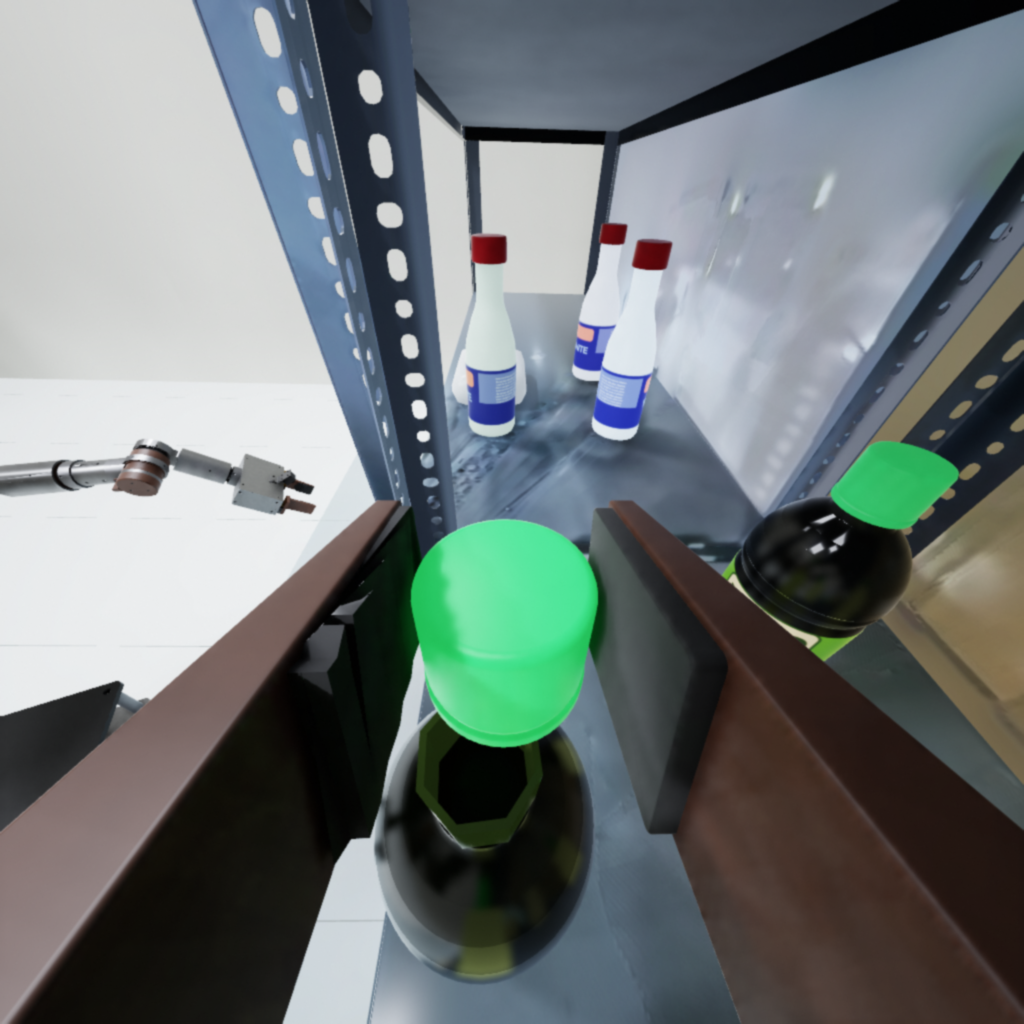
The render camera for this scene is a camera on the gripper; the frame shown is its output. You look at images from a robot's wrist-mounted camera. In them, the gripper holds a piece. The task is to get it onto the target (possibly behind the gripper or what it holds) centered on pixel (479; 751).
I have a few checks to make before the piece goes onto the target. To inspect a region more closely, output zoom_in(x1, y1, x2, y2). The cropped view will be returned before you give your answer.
zoom_in(260, 420, 690, 850)
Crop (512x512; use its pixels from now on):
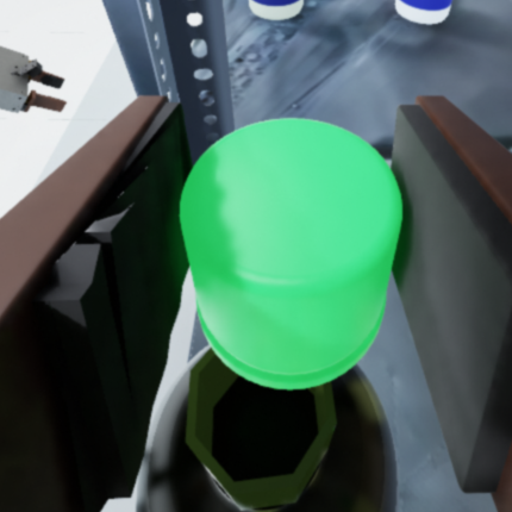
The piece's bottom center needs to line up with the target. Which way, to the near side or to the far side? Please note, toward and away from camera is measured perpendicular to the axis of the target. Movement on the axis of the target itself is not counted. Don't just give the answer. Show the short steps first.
Bottom at [291, 286], target at [261, 394]
Gap along the axis ≈ 11.4 mm
Pushed straight on, it lands at [290, 315]
Its miss has a component of 76.6 px to the far side
Scale that way ≈ 6.33 px/mm
Offset = 76.6 / 6.33 = 12.1 mm
Final answer: Near side
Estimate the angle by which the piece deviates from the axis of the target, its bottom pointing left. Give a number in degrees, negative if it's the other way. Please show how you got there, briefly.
Bottom at [291, 286]
20 mm back along its center line: [291, 209]
If it were straight, that would be at [292, 217]
The difference has a component of 0.7 px left
At about 7.42 px/mm, that's 0.7 / 7.42 = 0.1 mm
Its tail end leans asin(0.1 / 20) = 0° that way
Final answer: 0
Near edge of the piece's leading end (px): [298, 390]
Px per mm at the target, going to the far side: 7.2
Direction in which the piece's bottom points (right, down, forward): [-0.01, 0.78, 0.63]
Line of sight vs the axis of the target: 14°
